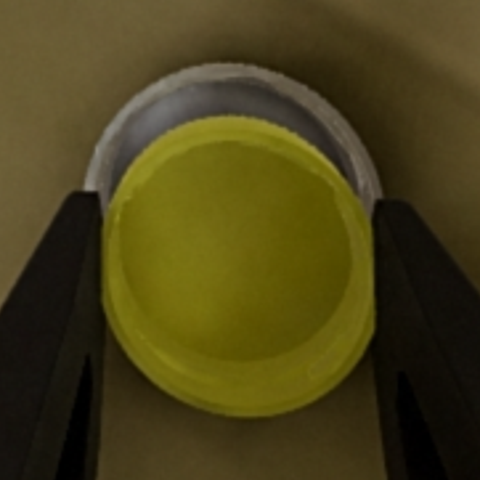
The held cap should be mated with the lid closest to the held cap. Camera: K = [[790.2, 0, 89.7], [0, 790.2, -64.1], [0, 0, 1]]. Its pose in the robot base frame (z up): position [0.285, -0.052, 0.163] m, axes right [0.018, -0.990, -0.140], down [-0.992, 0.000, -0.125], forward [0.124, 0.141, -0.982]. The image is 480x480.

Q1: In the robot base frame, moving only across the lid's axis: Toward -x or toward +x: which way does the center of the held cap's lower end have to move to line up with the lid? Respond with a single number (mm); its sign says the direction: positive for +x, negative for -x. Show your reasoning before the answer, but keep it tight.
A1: Move to the right ≈ 0.1 mm, along [0.02, -1.00, 0.00]
Move toward the bottom of the picture ≈ -0.3 mm, along [-1.00, -0.02, 0.00]
x: 0.1 × 0.02 + -0.3 × -1.0 = 0.3 mm
Answer: 0.3
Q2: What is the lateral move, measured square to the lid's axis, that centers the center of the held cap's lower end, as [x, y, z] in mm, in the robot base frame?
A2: [0.3, -0.1, 0.0]
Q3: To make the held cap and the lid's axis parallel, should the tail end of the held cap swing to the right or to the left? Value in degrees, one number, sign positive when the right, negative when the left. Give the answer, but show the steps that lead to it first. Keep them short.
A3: Leading end at (232, 239)
10 mm back along its center line: (236, 269)
If it were straight, that would be at (236, 263)
The difference has a component of 0.2 px to the left
At about 9.53 px/mm, that's 0.2 / 9.53 = 0.0 mm
Its tail end leans asin(0.0 / 10) = 0° that way
Answer: 0
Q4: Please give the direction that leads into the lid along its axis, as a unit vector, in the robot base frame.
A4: [0.00, 0.00, -1.00]
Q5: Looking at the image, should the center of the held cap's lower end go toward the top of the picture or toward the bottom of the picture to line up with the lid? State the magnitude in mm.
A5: up, 0.3 mm
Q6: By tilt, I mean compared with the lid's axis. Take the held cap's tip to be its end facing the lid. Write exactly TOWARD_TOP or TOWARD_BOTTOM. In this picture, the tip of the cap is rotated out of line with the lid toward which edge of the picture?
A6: TOWARD_TOP
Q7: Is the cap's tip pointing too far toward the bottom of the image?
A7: No
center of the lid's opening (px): (230, 216)
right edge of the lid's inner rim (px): (378, 221)
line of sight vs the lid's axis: 12°
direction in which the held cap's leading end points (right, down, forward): [0.14, 0.06, 0.99]
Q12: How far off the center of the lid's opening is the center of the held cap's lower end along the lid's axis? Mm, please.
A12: Hard to tell from nearly end-on: about 0 to 13 mm. A side view would settle it.
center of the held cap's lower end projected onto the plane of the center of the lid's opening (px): (229, 218)
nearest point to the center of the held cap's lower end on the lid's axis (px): (233, 237)
